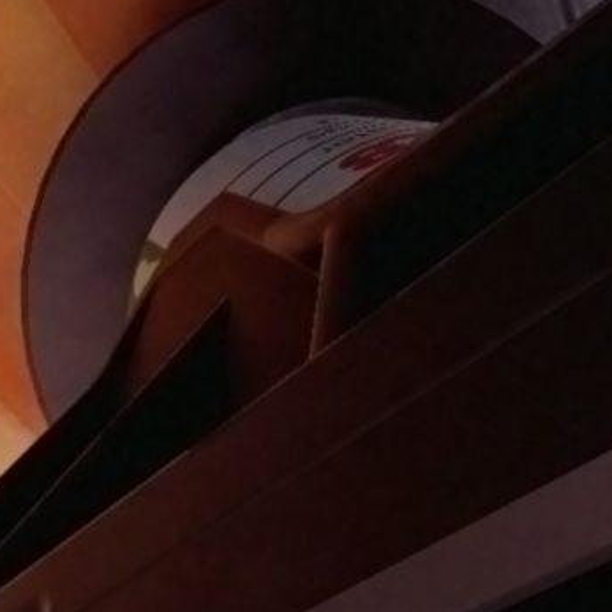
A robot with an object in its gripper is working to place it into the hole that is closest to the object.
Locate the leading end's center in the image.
[332, 320]

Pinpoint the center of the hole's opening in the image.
[361, 303]

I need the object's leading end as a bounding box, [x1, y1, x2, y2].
[126, 114, 506, 511]

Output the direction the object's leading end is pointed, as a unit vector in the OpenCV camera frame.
[-0.45, -0.21, 0.87]

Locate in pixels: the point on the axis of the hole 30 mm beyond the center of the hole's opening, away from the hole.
[399, 320]

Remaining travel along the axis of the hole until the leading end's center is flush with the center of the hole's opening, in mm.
Can't tell exactly when looking along the axis: about 0 to 17 mm. A look from the side would settle it.

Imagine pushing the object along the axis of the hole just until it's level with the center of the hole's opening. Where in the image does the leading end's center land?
[323, 315]

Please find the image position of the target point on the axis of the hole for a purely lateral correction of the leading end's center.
[372, 308]

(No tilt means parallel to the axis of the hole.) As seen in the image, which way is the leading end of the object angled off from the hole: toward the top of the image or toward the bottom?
top

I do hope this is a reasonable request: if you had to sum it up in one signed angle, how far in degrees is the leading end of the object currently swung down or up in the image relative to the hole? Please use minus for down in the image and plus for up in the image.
+6.5°

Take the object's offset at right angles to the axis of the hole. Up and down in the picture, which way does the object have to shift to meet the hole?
Up

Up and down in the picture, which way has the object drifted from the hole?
Down

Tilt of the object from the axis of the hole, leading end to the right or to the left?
Left

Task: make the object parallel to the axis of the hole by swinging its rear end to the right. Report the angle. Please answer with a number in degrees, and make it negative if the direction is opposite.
-12.7
